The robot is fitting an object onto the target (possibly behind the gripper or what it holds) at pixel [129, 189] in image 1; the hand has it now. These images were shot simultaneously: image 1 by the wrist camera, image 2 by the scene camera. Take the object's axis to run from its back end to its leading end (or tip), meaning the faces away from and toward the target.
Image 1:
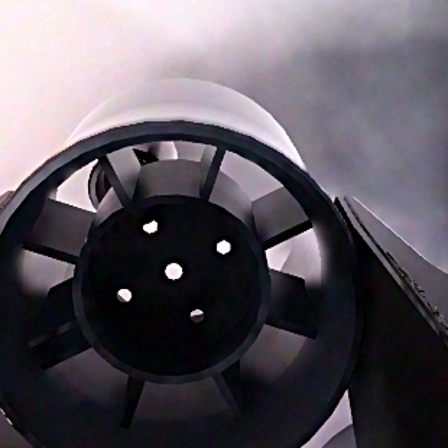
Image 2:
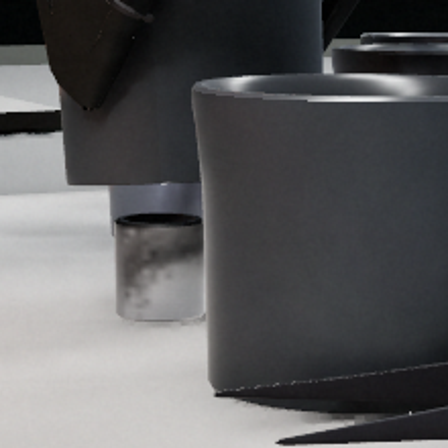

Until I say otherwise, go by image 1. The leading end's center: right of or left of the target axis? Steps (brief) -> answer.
Leading end at (179, 205), target at (129, 189)
Gap along the axis ≈ 7.1 mm
Pushed straight on, it lands at (181, 191)
Its miss has a component of 51.0 px right
Scale that way ≈ 4.75 px/mm
Offset = 51.0 / 4.75 = 10.7 mm
Answer: Right

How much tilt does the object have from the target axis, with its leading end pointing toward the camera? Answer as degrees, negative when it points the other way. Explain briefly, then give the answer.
If it were straight, the object would be seen about 24° from end-on
It's seen about 18° from end-on
Its back end leans 24 - 18 = 6° toward the camera, so its leading end points away from the camera
Answer: -6

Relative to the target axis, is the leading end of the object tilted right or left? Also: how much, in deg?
Left, 1 degree

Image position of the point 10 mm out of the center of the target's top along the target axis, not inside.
(123, 208)

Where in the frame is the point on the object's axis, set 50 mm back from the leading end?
(169, 315)

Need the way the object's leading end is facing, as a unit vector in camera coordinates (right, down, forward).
[-0.03, -0.12, 0.99]

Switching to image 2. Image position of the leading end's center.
(197, 178)

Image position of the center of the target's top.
(159, 218)

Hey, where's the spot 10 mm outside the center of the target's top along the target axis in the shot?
(159, 168)

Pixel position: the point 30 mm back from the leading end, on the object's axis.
(188, 28)

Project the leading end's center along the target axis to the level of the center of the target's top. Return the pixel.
(197, 212)

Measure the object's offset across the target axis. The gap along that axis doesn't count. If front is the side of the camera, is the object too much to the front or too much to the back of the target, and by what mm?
Too much to the back, 7.9 mm.

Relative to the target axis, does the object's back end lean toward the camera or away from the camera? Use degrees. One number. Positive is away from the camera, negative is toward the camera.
+5

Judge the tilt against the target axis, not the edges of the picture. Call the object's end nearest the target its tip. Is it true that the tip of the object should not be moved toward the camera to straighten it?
Yes
